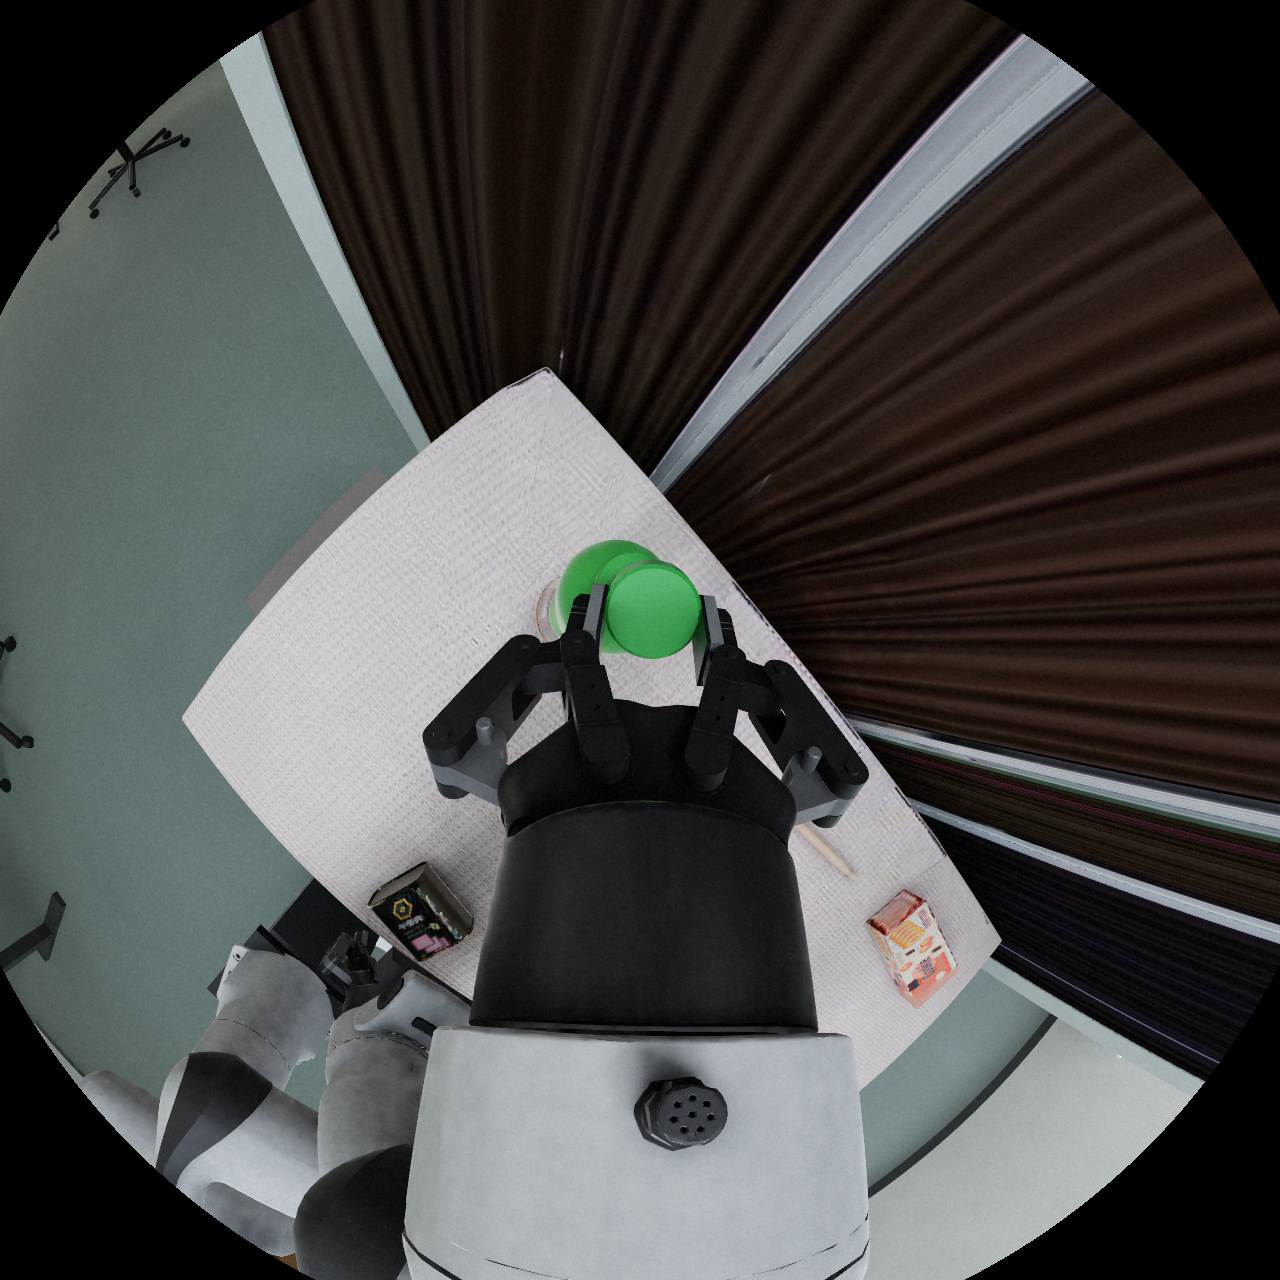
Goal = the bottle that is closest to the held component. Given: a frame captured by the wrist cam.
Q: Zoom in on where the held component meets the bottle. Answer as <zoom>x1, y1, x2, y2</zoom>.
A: <zoom>570, 520, 730, 680</zoom>
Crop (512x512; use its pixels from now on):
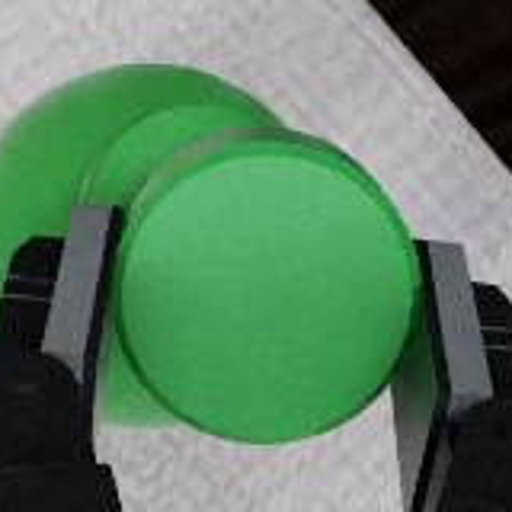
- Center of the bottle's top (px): [203, 216]
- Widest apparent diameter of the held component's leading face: 289 px
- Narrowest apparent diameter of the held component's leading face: 281 px
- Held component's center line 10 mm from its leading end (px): [264, 286]
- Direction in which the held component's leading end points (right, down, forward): [-0.02, -0.28, 0.96]
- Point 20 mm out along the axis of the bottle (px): [233, 202]

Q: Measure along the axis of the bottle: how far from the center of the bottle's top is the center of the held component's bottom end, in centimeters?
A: Can't tell exactly when looking along the axis: about 0.2 to 2.6 cm. A look from the side would help.
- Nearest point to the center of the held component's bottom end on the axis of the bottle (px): [218, 209]
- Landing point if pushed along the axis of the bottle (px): [245, 274]

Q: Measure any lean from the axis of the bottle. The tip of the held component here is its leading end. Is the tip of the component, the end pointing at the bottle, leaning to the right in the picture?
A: Yes

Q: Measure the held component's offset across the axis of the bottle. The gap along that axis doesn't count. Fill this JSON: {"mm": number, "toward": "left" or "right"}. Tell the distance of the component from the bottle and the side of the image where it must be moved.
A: {"mm": 6, "toward": "left"}

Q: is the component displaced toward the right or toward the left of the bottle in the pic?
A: toward the right

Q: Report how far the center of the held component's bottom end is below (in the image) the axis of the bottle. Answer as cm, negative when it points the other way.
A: +0.8

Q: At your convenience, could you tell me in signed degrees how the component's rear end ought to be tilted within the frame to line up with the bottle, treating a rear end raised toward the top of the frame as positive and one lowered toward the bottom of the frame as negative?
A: +16°
